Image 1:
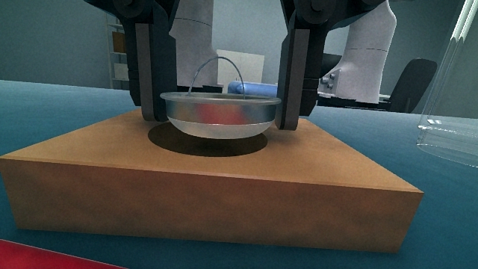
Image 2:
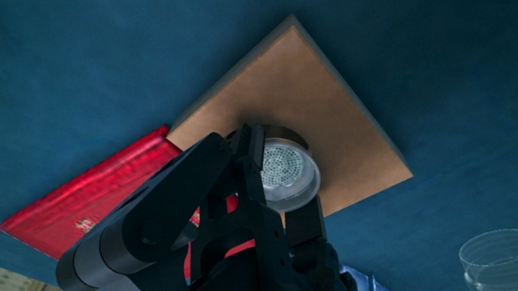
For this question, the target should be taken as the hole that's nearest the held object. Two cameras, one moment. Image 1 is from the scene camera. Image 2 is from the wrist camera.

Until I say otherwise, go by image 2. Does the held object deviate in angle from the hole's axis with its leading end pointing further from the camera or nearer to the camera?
Further
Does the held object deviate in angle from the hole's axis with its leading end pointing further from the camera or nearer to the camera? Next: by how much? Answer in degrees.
Further, 4 deg
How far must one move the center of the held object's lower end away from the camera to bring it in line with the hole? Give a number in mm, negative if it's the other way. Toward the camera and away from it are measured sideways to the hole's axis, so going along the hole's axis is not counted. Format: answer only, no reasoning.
-2.4
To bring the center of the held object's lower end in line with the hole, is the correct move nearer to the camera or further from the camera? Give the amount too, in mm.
Nearer, 2.4 mm
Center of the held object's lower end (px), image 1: (221, 129)
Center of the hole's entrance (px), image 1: (210, 133)
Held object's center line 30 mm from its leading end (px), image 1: (223, 60)
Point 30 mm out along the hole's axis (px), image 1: (215, 63)
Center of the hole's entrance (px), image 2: (268, 159)
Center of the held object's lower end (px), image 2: (275, 165)
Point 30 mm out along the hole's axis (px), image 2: (265, 196)
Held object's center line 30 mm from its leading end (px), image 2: (274, 200)
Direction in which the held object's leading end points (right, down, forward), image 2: [0.07, -0.55, 0.83]
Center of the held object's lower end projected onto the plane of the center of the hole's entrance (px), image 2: (275, 163)
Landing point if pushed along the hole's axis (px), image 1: (221, 133)
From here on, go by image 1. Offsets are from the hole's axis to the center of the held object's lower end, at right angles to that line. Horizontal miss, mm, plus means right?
4.8 mm
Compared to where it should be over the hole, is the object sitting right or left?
right
